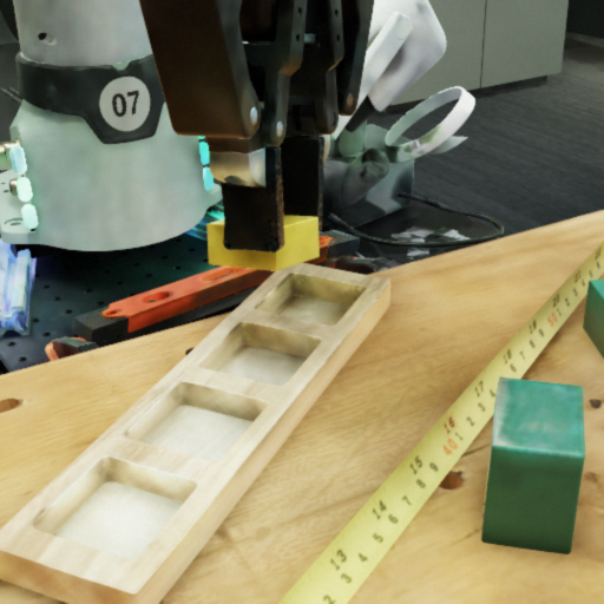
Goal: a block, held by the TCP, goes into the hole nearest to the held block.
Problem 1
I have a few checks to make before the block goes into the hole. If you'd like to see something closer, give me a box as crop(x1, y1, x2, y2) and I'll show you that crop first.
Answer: crop(90, 150, 360, 420)
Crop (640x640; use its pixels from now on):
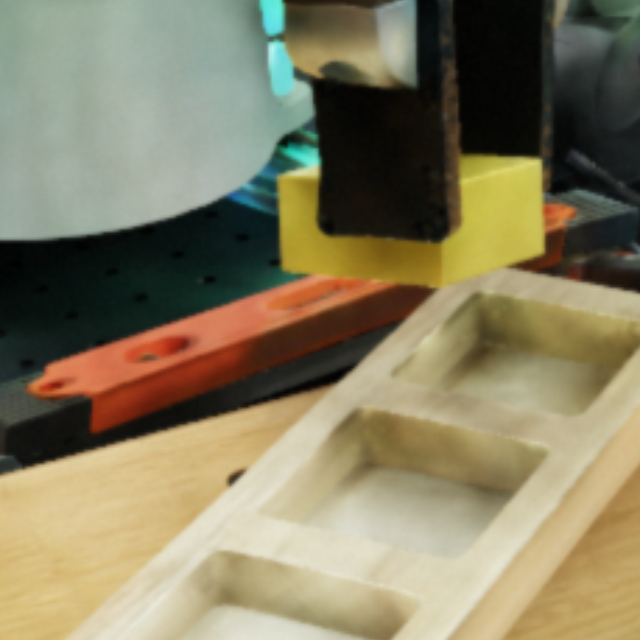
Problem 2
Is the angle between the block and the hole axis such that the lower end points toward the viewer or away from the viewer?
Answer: Toward
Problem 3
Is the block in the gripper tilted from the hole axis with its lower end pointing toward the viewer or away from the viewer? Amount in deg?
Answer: Toward, 14°
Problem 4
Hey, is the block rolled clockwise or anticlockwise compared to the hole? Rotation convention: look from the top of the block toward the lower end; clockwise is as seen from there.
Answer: Clockwise
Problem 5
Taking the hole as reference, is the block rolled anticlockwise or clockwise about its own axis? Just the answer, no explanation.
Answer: Clockwise
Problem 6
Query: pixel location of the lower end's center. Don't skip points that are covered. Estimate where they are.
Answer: x=413, y=263
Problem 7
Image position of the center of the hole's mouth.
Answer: x=406, y=479
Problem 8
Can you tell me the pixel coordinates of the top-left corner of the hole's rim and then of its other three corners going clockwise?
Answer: x=249, y=513, x=358, y=407, x=556, y=446, x=460, y=560
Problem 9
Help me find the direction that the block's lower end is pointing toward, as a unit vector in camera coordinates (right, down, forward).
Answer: [0.04, 0.97, 0.24]
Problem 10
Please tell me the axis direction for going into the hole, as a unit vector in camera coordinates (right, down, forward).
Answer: [0.02, 0.89, 0.46]
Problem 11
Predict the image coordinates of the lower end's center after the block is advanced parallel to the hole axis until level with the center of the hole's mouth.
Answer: x=423, y=476
